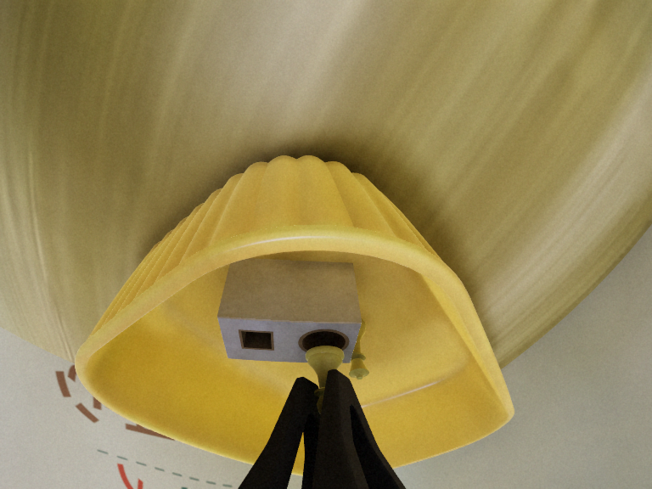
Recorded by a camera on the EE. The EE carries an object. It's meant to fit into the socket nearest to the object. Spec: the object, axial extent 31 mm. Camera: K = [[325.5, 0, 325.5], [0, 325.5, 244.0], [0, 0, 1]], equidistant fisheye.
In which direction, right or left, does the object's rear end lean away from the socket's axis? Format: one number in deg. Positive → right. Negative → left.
0.1
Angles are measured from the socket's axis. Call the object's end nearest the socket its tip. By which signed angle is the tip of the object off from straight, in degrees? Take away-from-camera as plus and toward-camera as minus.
-5.2°
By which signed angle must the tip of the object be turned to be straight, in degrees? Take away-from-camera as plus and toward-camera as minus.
+5.2°
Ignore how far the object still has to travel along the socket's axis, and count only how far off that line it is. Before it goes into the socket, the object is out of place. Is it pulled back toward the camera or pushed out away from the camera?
Pushed out
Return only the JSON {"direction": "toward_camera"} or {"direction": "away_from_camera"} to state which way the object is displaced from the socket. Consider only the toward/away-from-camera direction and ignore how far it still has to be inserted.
{"direction": "away_from_camera"}
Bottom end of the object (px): (324, 353)
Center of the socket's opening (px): (323, 343)
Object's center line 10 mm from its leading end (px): (325, 374)
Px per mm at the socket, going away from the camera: 1.3
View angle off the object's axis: 63.5°
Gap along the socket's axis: 2.9 mm
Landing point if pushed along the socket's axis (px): (324, 348)
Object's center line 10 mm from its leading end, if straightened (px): (325, 373)
